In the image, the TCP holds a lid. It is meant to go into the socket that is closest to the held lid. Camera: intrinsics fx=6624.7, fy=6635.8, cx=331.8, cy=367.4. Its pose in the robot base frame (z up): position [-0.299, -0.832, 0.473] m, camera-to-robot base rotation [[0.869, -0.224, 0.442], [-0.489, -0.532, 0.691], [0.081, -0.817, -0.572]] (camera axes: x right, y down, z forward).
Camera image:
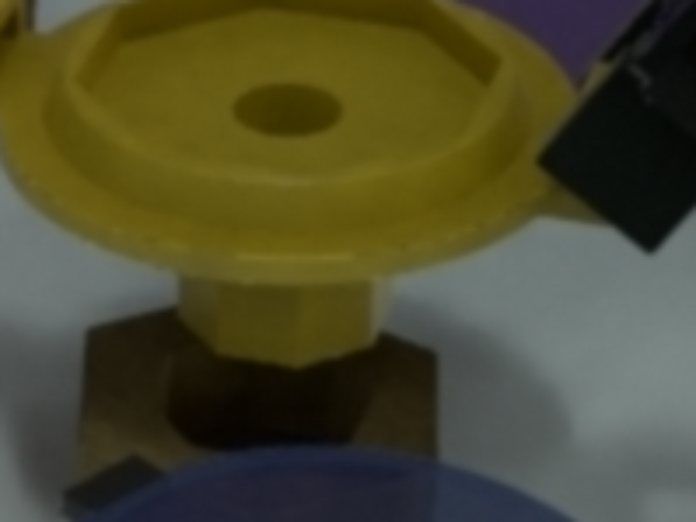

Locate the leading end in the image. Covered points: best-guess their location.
(285, 312)

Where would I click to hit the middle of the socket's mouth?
(260, 396)

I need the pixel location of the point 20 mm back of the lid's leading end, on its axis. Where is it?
(287, 166)

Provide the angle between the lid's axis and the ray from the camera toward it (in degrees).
59

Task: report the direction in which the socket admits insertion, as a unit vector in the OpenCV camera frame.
[-0.08, 0.82, 0.57]

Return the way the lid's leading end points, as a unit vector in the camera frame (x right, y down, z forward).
[-0.02, 0.85, 0.52]

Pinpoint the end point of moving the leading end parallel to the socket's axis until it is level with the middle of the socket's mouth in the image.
(283, 332)

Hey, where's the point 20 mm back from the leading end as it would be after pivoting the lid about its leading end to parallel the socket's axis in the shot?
(298, 172)

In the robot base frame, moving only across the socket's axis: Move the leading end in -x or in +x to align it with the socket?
-x

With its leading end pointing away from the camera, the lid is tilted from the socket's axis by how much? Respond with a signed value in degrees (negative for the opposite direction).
-4

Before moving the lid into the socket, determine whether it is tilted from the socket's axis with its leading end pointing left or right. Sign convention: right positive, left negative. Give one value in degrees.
4

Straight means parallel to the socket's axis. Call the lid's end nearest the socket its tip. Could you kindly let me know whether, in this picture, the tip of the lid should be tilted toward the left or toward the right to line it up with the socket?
The tip should be tilted toward the left.

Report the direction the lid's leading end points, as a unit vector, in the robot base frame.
[0.02, -0.09, -1.00]

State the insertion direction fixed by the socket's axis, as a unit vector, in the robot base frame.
[0.00, 0.00, -1.00]

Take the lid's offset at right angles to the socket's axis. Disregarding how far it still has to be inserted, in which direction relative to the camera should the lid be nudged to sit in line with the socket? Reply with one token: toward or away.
toward

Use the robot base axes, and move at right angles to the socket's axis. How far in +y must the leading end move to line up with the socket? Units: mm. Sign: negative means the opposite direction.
-10.6

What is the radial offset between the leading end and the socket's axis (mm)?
13.9
